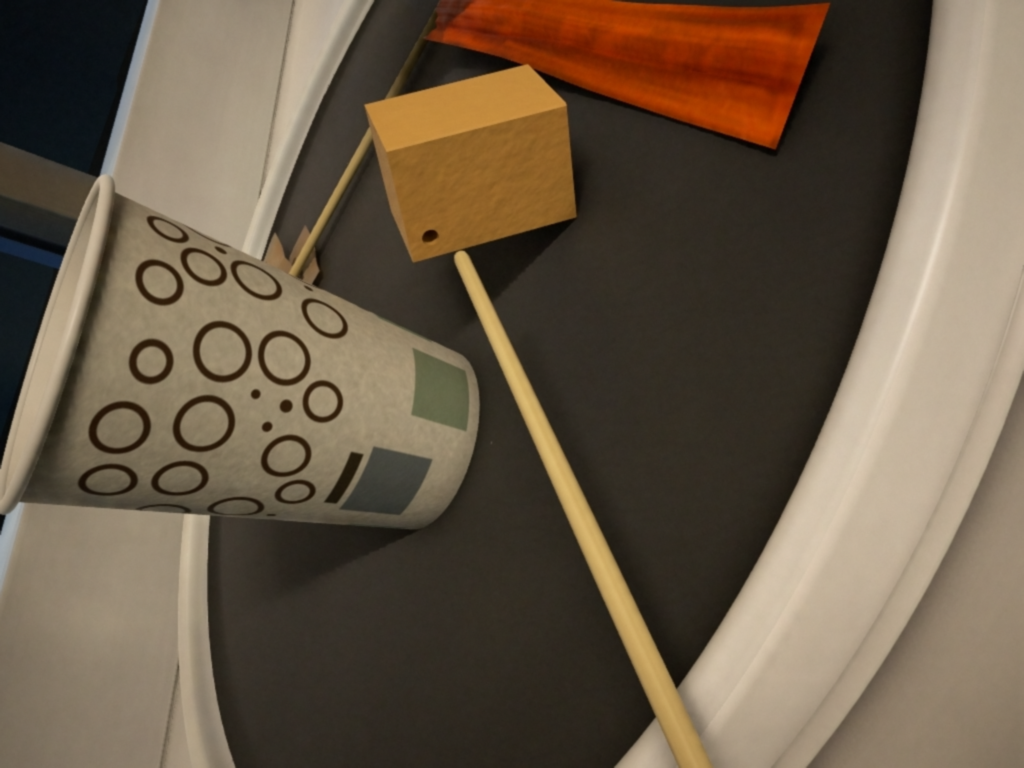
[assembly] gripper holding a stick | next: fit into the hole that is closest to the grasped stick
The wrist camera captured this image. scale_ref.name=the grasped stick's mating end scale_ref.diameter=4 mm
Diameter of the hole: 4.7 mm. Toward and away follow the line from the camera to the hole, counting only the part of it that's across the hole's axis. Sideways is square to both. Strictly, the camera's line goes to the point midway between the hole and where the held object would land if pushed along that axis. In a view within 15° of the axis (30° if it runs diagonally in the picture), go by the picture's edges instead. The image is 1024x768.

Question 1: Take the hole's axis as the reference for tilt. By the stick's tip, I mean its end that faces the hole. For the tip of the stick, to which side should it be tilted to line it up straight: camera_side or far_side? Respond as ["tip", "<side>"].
["tip", "far_side"]
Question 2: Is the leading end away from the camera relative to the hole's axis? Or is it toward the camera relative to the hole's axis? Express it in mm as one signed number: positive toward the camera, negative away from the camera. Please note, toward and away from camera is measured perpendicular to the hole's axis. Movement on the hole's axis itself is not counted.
9
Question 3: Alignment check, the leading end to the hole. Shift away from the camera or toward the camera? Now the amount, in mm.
Away, 9 mm
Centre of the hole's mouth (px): [430, 237]
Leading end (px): [459, 254]
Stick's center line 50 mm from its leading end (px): [530, 407]
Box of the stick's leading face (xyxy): [452, 248, 466, 260]
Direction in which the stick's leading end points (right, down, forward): [-0.33, -0.72, 0.62]
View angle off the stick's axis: 42°
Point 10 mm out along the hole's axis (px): [439, 255]
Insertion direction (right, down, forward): [-0.30, -0.60, 0.74]
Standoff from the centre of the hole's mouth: 28 mm
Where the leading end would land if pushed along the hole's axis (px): [433, 203]
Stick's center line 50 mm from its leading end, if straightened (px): [523, 377]
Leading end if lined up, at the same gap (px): [455, 290]
